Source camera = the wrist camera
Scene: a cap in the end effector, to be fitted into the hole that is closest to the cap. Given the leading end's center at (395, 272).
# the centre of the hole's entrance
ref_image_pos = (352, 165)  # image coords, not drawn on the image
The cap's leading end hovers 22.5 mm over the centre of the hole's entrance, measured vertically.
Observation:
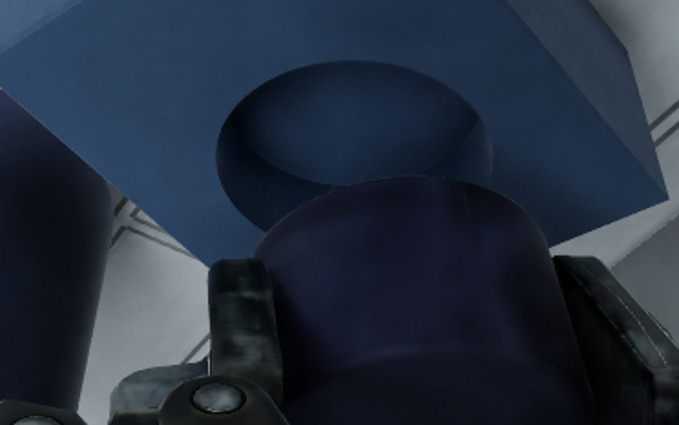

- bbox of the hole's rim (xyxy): [215, 61, 493, 255]
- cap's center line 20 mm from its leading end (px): (416, 395)
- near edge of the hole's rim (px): (348, 60)
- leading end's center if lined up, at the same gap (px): (352, 275)
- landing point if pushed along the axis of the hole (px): (390, 160)
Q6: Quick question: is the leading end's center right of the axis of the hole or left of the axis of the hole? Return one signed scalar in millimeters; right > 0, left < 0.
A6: +6.0
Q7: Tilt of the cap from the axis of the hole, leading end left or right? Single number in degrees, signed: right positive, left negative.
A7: -6.1
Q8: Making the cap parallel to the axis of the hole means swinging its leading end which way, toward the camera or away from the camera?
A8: away
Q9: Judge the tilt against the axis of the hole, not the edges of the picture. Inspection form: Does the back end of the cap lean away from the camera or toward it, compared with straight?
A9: The back end leans 2.9° away from the camera.
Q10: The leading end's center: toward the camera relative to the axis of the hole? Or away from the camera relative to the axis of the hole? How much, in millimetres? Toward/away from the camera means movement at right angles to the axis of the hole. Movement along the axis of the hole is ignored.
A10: toward, 0.9 mm
